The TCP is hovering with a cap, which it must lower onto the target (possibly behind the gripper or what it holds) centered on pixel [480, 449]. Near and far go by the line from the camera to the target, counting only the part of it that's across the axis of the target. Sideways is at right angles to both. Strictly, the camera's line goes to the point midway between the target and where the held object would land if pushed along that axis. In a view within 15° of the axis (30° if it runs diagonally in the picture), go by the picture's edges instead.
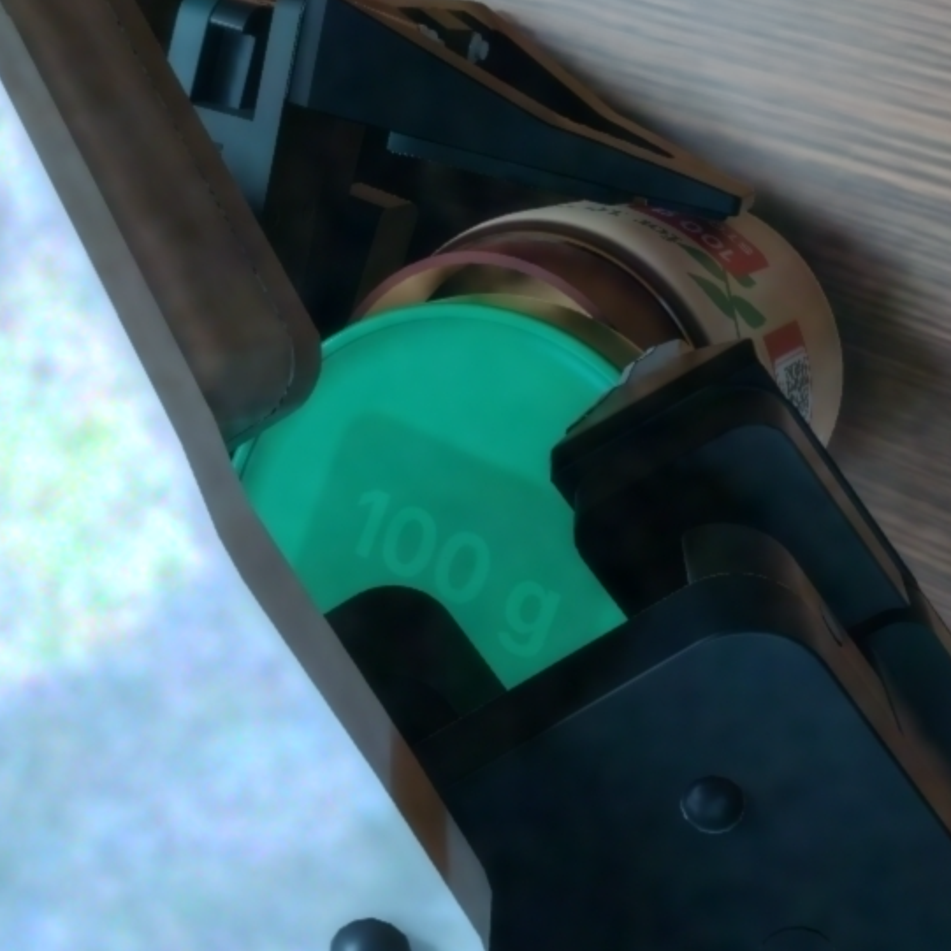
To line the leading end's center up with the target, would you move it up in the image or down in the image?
up
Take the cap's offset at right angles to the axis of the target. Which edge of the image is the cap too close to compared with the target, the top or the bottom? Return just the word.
bottom
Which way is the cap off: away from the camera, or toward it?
toward
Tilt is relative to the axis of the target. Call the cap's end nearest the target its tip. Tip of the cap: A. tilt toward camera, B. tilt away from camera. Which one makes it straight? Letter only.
A
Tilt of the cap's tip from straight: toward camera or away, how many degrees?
Away, 14.9°
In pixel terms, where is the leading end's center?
(492, 535)
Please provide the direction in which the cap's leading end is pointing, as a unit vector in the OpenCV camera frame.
[0.27, 0.10, 0.96]
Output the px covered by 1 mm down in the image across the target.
6.9
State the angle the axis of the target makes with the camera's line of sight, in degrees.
32.5 degrees
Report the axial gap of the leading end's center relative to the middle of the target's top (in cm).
1.0 cm
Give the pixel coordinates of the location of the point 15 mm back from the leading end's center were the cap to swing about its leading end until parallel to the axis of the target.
(438, 569)
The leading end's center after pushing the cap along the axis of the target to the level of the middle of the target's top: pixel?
(525, 516)
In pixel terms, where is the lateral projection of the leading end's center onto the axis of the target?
(446, 466)
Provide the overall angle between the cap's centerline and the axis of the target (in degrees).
14.9 degrees
